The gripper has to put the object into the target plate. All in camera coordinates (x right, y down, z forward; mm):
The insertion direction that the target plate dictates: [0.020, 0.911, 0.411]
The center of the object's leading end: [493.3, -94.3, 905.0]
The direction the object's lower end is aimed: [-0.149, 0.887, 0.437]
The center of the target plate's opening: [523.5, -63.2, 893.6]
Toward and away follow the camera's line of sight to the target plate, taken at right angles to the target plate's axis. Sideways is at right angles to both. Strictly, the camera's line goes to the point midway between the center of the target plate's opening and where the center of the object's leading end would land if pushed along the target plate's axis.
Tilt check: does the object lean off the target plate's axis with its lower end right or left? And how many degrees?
Left, 9 degrees
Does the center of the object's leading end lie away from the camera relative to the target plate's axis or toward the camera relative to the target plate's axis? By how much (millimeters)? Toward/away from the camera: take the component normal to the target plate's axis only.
Away, 4.9 mm
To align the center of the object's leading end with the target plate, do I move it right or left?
Right
